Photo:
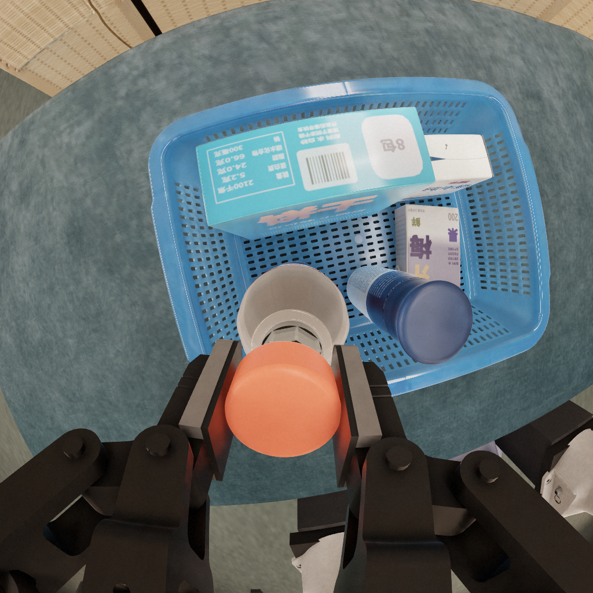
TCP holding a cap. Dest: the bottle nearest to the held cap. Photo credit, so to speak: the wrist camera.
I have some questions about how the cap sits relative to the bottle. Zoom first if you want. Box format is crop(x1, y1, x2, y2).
crop(220, 310, 380, 470)
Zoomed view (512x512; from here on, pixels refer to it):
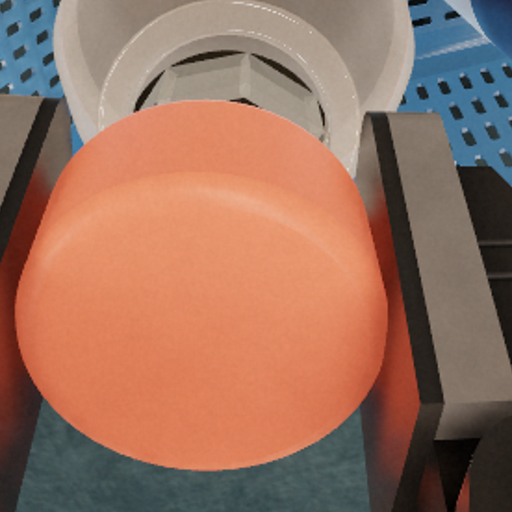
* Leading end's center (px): [206, 239]
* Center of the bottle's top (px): [225, 193]
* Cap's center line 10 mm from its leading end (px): [203, 300]
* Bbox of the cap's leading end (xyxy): [48, 94, 364, 361]
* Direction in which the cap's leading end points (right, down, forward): [-0.01, -0.25, 0.97]
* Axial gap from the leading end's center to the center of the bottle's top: 11 mm
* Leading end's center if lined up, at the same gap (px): [223, 239]
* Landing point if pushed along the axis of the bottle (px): [210, 192]
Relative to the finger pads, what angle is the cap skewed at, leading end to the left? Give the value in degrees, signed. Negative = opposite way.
1
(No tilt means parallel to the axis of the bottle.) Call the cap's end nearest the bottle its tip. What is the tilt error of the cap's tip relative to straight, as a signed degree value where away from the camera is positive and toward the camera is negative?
-6°
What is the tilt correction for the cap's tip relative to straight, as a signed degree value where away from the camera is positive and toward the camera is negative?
+6°
